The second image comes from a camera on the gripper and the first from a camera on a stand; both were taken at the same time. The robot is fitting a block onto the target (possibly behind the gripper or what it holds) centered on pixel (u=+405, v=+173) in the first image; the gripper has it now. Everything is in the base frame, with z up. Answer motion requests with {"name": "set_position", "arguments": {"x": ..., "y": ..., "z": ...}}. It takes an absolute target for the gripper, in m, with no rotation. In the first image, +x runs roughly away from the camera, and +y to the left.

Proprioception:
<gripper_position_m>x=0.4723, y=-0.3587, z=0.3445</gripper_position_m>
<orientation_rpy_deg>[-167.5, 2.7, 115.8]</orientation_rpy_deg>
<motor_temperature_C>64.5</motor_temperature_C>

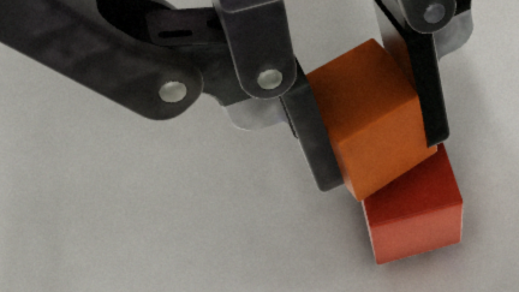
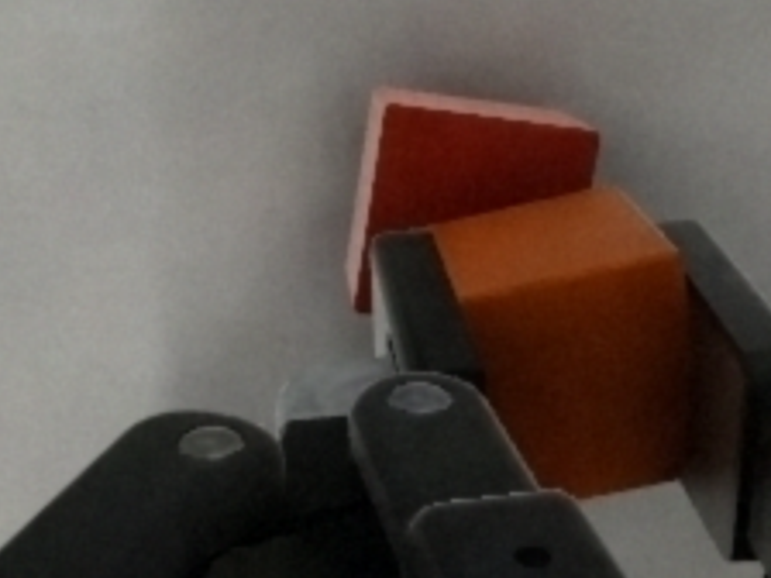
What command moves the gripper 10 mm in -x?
{"name": "set_position", "arguments": {"x": 0.4623, "y": -0.3587, "z": 0.3445}}

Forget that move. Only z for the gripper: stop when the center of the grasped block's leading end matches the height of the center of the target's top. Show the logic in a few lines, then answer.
Now at x=0.4723, y=-0.3587, z=0.3445
Move by x=0.0000, y=0.0000, z=-0.0032
x: 0.4723 + 0.0000 = 0.4723
y: -0.3587 + 0.0000 = -0.3587
z: 0.3445 - 0.0032 = 0.3413
So: {"name": "set_position", "arguments": {"x": 0.4723, "y": -0.3587, "z": 0.3413}}
